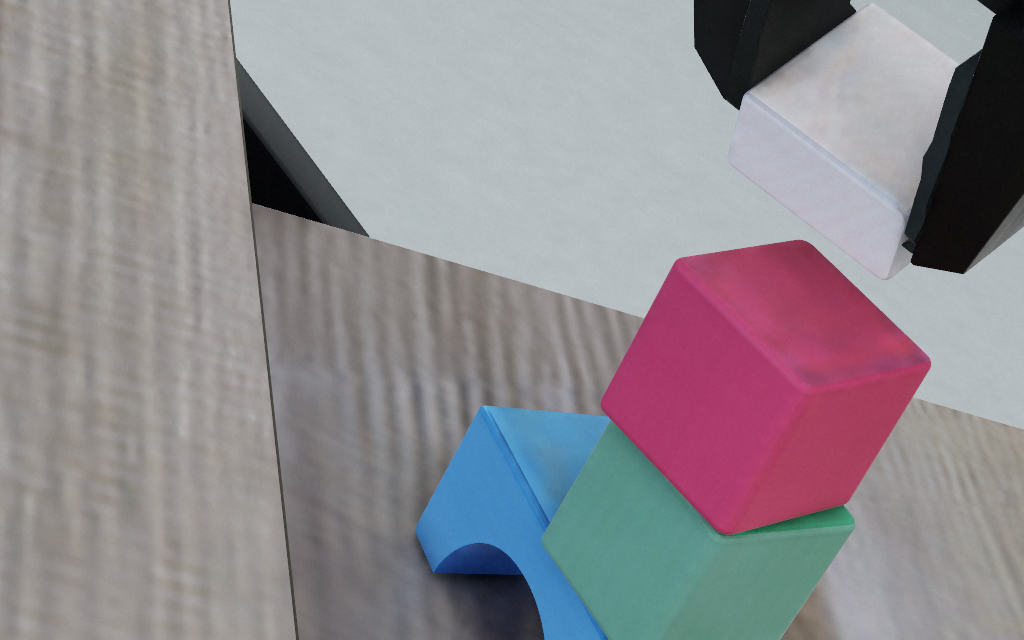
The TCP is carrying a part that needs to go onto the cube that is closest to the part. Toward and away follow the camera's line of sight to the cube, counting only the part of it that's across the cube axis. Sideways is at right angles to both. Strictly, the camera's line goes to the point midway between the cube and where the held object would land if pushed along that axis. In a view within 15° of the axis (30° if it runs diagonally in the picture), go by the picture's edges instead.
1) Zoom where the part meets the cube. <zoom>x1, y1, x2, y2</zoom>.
<zoom>534, 0, 1024, 490</zoom>
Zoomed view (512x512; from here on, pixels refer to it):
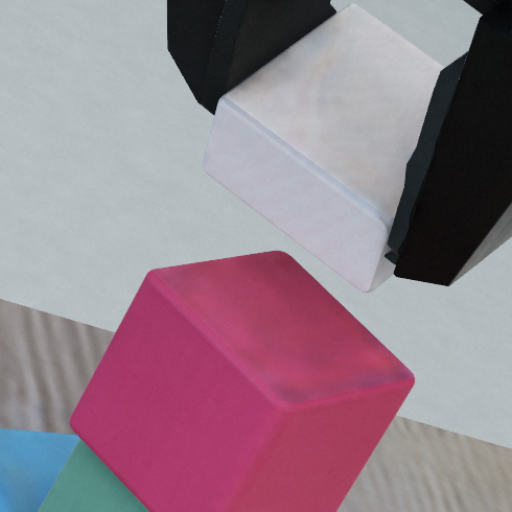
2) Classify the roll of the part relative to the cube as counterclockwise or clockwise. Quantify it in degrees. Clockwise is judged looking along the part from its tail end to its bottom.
10° counterclockwise
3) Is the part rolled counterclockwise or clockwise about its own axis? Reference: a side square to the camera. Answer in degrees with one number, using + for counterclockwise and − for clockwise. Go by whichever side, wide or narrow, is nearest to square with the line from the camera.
-26
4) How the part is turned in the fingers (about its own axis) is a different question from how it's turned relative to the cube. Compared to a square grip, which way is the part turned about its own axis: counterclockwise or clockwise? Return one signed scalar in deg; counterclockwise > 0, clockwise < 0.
1
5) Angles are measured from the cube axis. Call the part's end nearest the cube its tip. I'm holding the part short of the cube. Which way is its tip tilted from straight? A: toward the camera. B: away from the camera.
B
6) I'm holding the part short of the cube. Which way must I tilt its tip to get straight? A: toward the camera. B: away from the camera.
A
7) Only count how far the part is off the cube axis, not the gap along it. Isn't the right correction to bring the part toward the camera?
Yes
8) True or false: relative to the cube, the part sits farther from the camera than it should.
True
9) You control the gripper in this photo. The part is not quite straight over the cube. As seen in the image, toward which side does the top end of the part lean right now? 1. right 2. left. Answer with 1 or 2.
2
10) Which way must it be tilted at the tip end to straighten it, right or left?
left
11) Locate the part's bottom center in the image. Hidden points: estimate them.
x=347, y=182
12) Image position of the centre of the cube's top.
x=287, y=322
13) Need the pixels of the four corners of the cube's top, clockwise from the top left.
x=148, y=264, x=286, y=243, x=423, y=378, x=287, y=407
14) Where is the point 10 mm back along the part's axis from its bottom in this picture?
x=363, y=133
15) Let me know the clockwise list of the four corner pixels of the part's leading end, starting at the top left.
x=197, y=170, x=329, y=71, x=497, y=194, x=367, y=301
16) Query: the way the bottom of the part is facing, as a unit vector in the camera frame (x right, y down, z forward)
[-0.11, 0.62, 0.77]
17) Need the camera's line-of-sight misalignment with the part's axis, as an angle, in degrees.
44
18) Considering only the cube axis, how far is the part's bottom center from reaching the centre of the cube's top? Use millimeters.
18 mm
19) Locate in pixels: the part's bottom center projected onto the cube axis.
x=348, y=221
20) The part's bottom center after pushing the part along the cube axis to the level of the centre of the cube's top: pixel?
x=288, y=282
